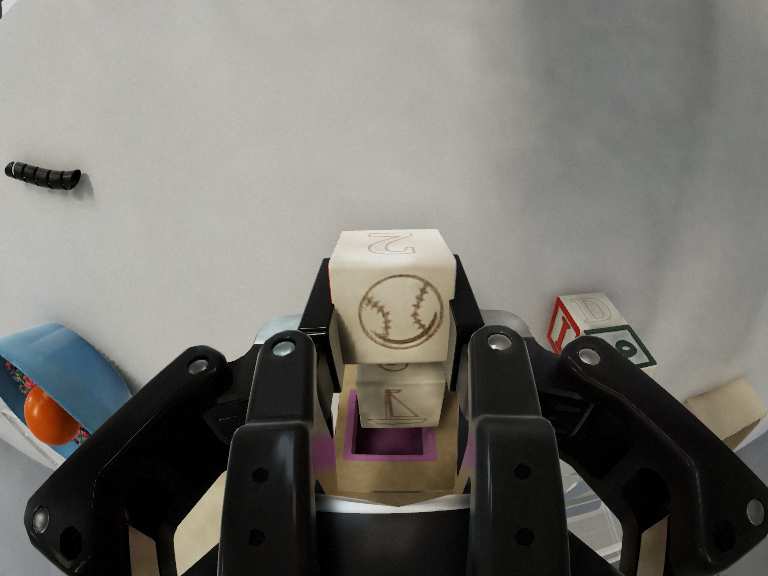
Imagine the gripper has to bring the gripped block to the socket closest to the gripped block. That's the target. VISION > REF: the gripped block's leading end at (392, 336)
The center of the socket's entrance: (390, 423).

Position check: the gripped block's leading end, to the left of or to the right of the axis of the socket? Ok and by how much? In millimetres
left, 1 mm
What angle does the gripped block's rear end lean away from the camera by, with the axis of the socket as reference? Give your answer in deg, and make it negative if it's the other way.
9
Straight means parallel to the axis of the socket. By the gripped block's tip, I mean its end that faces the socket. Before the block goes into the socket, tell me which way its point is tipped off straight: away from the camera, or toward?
Toward
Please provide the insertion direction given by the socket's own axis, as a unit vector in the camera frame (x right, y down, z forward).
[-0.01, 0.83, 0.55]
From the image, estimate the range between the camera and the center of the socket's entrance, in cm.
14.5 cm
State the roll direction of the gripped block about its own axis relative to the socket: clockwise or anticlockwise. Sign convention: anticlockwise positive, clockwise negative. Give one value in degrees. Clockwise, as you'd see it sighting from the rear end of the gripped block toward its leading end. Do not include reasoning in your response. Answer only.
1
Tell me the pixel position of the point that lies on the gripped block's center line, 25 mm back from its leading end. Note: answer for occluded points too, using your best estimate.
(391, 259)
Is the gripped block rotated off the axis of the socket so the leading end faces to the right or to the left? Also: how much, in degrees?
right, 2 degrees
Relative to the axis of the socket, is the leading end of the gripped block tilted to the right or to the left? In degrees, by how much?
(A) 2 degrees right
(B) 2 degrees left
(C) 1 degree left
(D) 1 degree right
A
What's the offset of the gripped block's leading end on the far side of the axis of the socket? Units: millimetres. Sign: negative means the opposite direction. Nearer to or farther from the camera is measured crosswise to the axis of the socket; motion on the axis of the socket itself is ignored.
-2
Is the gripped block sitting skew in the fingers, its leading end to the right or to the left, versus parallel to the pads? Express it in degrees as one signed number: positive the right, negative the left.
-1
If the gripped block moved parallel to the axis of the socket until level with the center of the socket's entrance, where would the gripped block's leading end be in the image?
(388, 428)
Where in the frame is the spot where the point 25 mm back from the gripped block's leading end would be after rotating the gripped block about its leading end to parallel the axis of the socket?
(395, 265)
